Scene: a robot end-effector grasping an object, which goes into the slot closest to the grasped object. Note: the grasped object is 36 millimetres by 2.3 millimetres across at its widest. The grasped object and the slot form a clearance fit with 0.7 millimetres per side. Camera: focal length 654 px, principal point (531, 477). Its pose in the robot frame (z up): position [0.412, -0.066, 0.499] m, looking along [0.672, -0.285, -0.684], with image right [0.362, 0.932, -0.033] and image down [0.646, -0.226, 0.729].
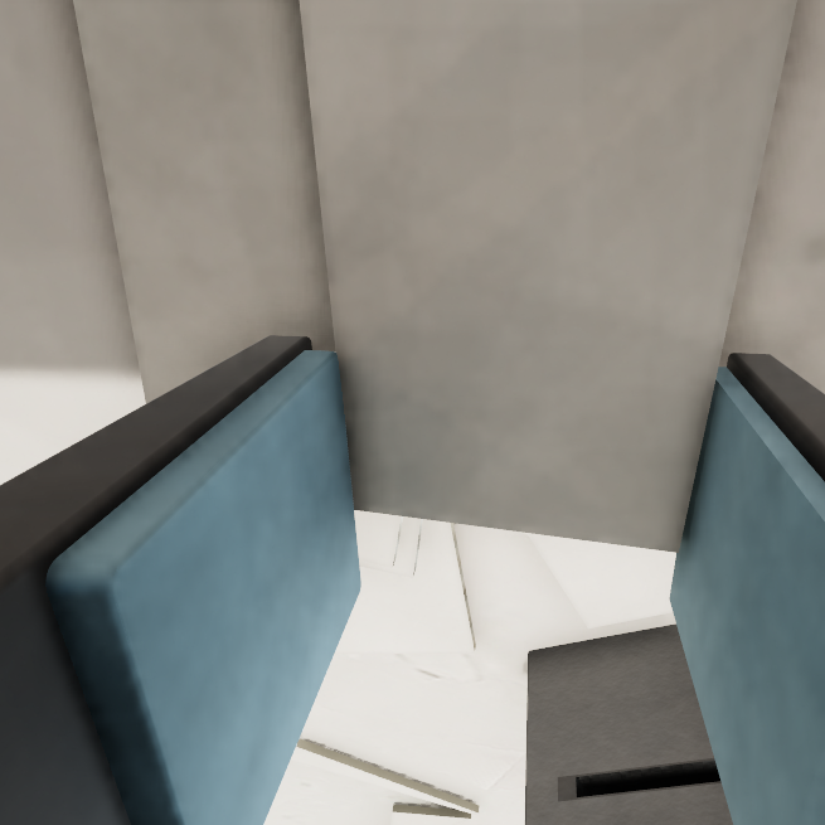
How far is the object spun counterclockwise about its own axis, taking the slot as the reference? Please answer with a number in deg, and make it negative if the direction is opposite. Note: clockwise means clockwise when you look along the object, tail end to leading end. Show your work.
Across its leading end, its midline runs from (355, 504) to (678, 546)
Matched to the slot, that would run from (351, 512) to (676, 537)
So it's rolled about 5° clockwise
Answer: -5
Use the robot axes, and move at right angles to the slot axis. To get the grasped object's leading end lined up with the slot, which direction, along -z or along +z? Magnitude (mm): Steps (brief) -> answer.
Move right ≈ 2.1 mm, along [0.00, 1.00, -0.03]
Move down in the image ≈ 3.5 mm, along [0.00, 0.03, 1.00]
z: 2.1 × -0.03 + 3.5 × 1.0 = 3.4 mm
Answer: 3.4 mm +z
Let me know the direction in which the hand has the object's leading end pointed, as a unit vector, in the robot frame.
[0.88, -0.39, 0.27]
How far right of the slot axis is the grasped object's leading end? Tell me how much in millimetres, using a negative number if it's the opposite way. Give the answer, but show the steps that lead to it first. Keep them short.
Leading end at (513, 524), slot at (675, 775)
Gap along the axis ≈ 71.3 mm
Pushed straight in, it lands at (661, 757)
Its miss has a component of 11.7 px left
Scale that way ≈ 5.5 px/mm
Offset = 11.7 / 5.5 = 2.1 mm
Answer: -2.1
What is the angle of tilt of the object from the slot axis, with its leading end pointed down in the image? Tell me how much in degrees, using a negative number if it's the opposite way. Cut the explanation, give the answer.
15
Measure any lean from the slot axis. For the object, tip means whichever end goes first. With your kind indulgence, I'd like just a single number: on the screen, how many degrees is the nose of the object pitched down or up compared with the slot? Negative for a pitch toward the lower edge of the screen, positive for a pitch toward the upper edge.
-15°
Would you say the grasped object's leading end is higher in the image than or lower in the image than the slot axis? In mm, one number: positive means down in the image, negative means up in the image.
-3.5
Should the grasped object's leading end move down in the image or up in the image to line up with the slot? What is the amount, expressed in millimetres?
3.5 mm down
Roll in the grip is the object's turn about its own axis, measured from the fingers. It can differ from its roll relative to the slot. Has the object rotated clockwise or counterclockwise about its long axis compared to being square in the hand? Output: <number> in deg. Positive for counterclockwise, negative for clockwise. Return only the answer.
-7
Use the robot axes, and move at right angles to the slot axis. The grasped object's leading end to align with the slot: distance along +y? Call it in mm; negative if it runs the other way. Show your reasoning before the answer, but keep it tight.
Move right ≈ 2.1 mm, along [0.00, 1.00, -0.03]
Move down in the image ≈ 3.5 mm, along [0.00, 0.03, 1.00]
y: 2.1 × 1.0 + 3.5 × 0.03 = 2.2 mm
Answer: 2.2
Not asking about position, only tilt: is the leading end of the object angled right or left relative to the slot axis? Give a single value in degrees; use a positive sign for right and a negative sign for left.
-24
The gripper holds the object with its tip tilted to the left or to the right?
The tip is tilted to the left.
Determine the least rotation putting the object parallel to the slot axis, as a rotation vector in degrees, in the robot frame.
[0, 16, 23]
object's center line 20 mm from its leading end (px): (521, 351)
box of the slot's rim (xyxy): [575, 751, 786, 797]
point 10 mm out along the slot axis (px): (662, 755)
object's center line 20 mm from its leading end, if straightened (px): (427, 391)
